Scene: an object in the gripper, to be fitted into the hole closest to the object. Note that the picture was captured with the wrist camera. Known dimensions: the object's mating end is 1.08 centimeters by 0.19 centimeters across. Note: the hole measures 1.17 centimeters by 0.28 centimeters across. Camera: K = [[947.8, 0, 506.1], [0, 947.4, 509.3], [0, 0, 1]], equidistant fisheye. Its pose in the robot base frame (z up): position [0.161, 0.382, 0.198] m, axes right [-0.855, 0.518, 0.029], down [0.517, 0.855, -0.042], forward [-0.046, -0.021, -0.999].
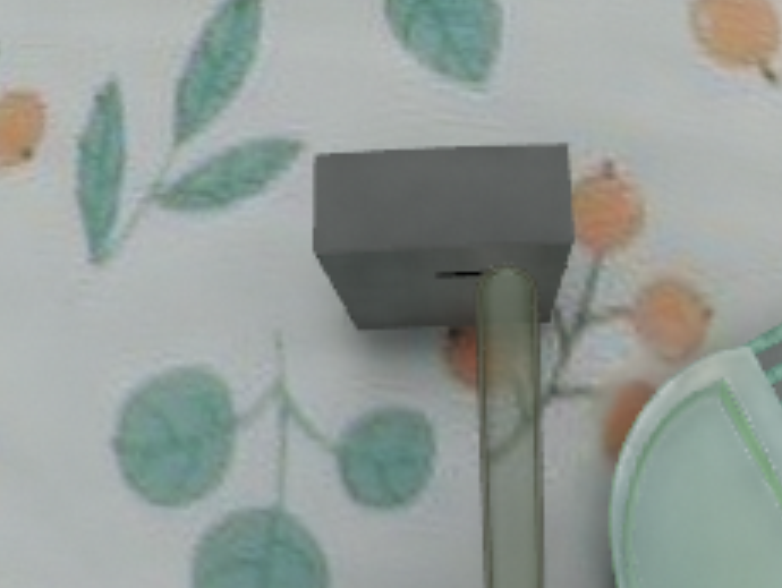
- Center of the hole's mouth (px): (468, 274)
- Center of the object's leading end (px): (505, 264)
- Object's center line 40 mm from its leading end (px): (512, 501)
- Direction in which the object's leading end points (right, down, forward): [-0.03, -1.00, 0.02]
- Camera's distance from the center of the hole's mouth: 16.6 cm
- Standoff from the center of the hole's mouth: 0.0 mm
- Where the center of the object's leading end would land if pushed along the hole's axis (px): (505, 264)
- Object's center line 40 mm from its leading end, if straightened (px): (515, 500)

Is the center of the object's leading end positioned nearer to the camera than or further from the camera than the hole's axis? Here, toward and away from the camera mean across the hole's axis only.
Nearer

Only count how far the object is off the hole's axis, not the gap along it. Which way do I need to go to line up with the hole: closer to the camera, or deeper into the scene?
Deeper into the scene.

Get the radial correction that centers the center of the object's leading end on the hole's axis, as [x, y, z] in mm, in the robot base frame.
[5.5, -3.0, -4.8]

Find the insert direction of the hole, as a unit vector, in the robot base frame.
[-0.48, -0.88, 0.00]

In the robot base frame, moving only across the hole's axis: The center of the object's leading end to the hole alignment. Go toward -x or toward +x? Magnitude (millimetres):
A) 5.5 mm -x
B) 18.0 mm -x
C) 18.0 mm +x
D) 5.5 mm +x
D

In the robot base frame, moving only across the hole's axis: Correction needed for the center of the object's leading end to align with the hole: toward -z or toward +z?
-z

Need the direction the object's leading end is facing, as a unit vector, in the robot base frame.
[-0.49, -0.87, 0.02]

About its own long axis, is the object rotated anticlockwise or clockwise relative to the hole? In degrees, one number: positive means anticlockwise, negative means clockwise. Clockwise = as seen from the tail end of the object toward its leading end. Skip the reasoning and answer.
+1

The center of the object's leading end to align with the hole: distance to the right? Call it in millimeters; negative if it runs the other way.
-6.4

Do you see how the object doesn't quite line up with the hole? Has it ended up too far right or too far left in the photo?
It's ended up too far right.
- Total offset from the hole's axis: 7.9 mm
